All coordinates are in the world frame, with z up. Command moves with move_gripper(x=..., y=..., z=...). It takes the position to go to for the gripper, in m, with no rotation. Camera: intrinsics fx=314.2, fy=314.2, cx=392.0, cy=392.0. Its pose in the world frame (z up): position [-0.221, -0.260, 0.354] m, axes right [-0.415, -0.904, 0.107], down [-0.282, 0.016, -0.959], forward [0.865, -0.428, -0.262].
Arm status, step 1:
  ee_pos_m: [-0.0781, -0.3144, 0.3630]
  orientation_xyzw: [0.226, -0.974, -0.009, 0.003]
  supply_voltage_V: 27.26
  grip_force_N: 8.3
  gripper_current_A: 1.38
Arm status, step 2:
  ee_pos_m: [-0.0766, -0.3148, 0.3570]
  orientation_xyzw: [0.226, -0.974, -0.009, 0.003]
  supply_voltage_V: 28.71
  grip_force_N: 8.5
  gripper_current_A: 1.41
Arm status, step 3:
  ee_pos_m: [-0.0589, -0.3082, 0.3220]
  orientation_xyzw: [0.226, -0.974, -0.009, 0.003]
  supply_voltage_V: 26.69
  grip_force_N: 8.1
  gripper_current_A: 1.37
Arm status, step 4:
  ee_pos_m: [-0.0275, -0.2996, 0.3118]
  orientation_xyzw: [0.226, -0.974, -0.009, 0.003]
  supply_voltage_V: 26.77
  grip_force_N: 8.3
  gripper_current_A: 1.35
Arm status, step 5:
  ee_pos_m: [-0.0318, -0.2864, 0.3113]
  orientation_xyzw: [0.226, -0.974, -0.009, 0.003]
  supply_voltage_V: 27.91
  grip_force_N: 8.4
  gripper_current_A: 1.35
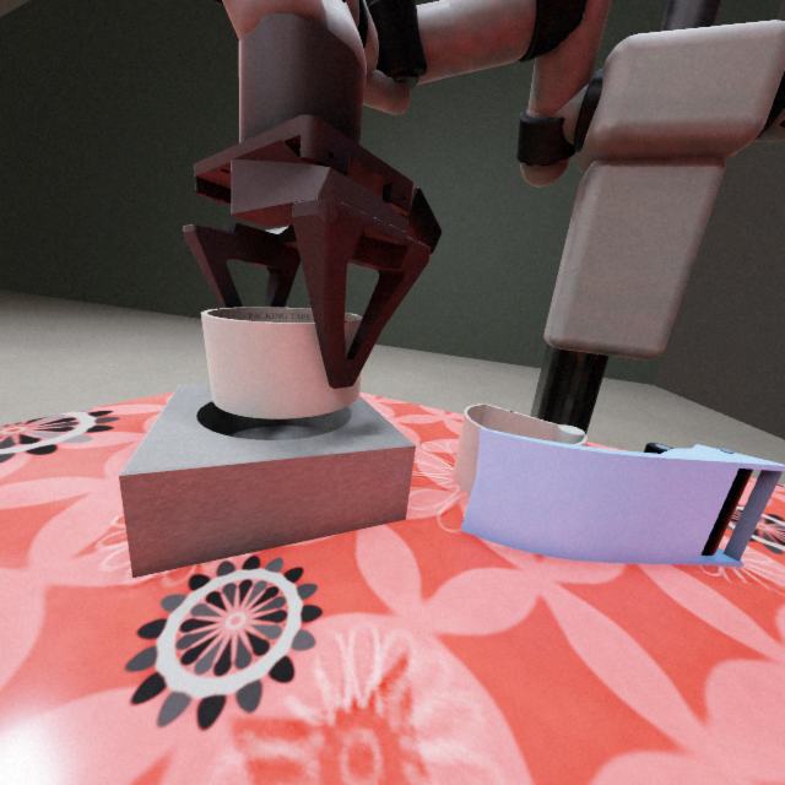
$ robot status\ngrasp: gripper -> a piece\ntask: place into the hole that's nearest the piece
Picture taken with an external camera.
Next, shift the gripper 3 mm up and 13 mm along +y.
move_gripper(x=-0.0318, y=-0.2734, z=0.3143)
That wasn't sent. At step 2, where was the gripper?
[-0.0766, -0.3148, 0.3570]
